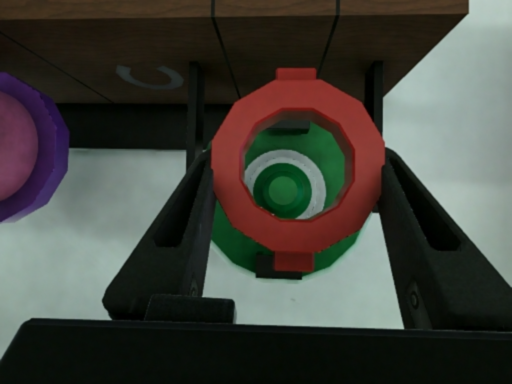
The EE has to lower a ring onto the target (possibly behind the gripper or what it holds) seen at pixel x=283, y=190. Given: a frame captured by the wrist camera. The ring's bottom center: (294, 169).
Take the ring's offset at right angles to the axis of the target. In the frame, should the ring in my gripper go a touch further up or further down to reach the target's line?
down

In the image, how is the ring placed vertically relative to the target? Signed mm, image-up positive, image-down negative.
+7.4 mm

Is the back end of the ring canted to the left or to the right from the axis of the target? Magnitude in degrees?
0°
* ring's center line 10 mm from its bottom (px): (295, 165)
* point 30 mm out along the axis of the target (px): (285, 187)
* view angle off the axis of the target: 3°
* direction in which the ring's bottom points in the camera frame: [0.06, 0.05, 1.00]
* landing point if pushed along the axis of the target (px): (290, 175)
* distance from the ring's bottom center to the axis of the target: 8.3 mm
